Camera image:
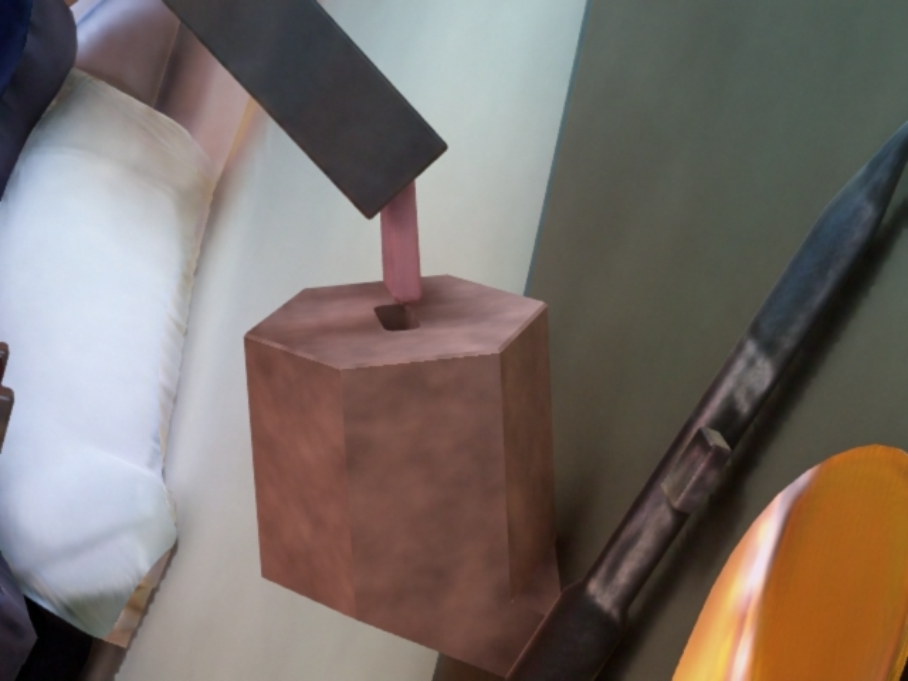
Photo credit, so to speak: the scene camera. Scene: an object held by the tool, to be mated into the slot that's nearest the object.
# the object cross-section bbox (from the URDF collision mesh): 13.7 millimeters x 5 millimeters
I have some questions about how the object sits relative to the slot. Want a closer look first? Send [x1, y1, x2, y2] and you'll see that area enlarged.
[290, 170, 490, 370]
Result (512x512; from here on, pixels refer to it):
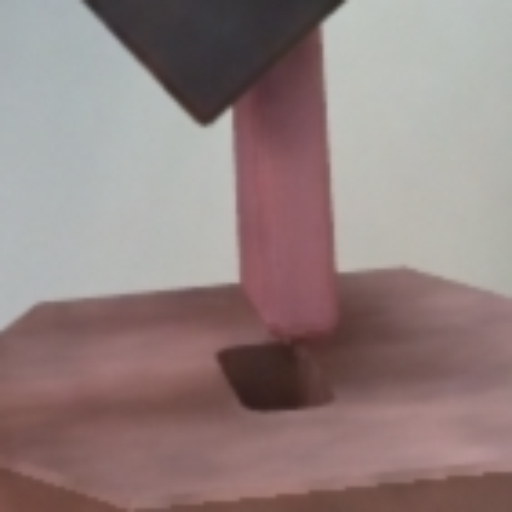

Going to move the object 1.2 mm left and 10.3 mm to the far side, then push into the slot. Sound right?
No. That move goes the wrong way. Shift the object 1.2 mm left and 10.3 mm to the near side. Then slide it straight in.

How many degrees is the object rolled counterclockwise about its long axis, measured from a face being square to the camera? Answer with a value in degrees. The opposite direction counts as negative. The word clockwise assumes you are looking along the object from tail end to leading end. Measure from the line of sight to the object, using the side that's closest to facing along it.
9

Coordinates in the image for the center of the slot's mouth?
[274, 376]

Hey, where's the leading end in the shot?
[289, 317]

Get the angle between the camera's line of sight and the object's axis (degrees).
74°

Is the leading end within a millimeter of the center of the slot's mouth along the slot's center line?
Yes

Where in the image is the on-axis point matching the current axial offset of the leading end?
[274, 365]

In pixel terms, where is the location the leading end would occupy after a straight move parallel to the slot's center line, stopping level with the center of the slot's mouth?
[290, 329]

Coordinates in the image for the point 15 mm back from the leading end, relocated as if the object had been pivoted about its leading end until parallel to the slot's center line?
[277, 99]
